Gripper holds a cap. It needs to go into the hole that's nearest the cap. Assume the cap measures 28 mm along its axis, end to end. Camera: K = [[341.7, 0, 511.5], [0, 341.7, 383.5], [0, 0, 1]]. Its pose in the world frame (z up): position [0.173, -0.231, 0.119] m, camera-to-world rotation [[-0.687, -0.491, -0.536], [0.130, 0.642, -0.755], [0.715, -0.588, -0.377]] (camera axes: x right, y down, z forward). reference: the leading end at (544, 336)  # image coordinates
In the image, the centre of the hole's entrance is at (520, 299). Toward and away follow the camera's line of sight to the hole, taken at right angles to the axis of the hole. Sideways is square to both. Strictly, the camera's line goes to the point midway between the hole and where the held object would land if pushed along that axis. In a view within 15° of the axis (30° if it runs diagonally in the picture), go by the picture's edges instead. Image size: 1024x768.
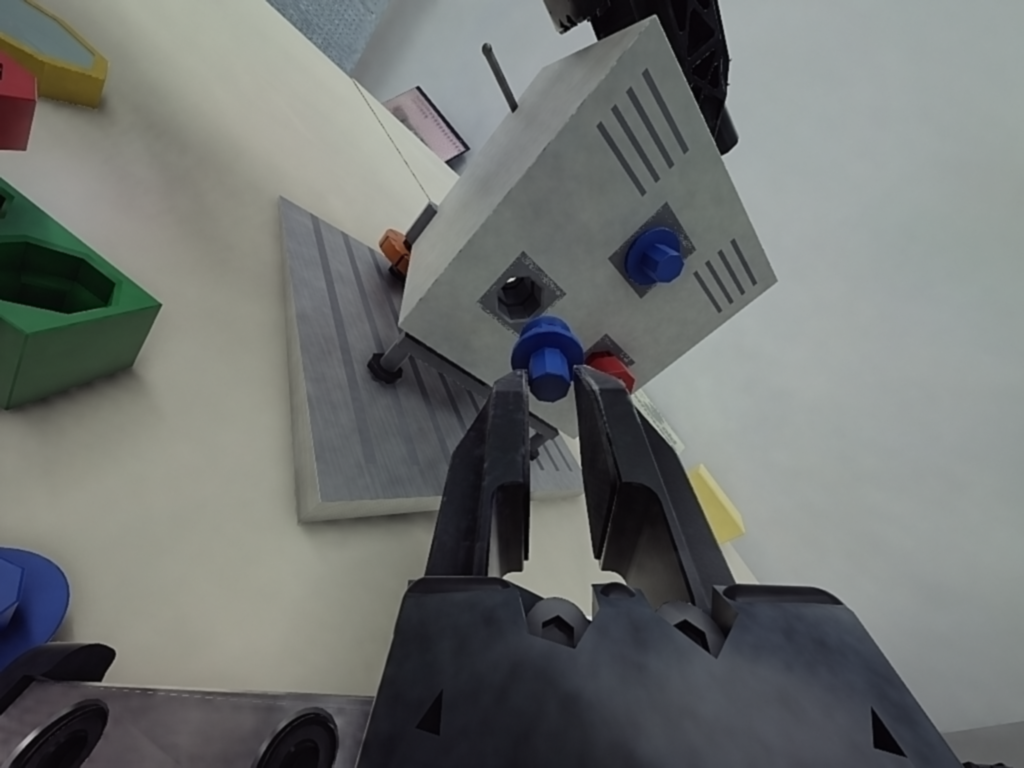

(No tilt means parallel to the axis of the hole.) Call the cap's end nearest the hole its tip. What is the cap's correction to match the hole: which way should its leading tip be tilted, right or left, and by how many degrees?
Left, 11.0 degrees
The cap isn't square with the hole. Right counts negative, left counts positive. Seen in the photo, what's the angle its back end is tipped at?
11.0°
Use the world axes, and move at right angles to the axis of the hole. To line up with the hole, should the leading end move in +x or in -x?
+x
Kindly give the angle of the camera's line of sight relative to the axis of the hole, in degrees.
26.5
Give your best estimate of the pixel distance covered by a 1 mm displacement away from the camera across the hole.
2.2
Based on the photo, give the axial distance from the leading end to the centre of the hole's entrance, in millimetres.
32
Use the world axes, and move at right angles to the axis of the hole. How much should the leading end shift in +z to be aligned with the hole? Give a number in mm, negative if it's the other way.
-2
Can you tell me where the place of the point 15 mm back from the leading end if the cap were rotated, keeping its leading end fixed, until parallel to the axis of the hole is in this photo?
(556, 359)
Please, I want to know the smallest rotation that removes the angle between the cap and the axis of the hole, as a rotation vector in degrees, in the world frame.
[9, 0, 6]
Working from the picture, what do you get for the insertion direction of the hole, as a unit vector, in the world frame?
[0.00, -1.00, -0.06]
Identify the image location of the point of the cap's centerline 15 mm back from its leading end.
(547, 361)
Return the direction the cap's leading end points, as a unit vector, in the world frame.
[-0.11, -0.99, 0.10]
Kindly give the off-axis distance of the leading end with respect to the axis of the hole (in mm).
2
